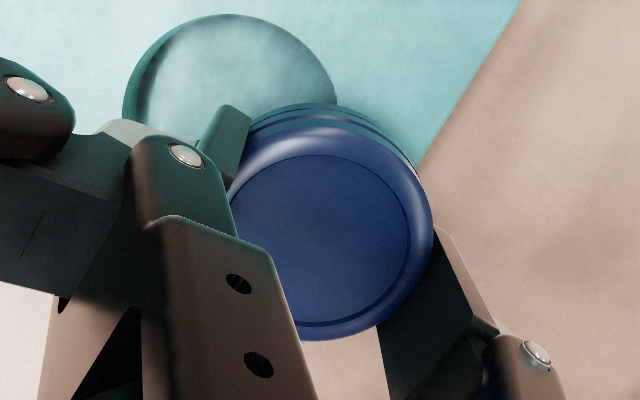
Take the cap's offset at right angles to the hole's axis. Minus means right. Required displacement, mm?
17.1 mm
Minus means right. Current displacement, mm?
-17.1 mm
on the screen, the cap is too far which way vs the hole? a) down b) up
a
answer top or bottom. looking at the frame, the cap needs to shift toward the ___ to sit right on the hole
top
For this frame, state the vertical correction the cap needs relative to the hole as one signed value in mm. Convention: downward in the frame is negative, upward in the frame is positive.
+16.1 mm
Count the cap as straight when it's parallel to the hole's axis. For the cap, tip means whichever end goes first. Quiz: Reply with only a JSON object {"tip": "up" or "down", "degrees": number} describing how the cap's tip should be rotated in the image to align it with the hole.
{"tip": "down", "degrees": 5}
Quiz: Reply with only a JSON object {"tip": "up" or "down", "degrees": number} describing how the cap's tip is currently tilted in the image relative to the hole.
{"tip": "up", "degrees": 5}
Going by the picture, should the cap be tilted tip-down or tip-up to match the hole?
tip-down
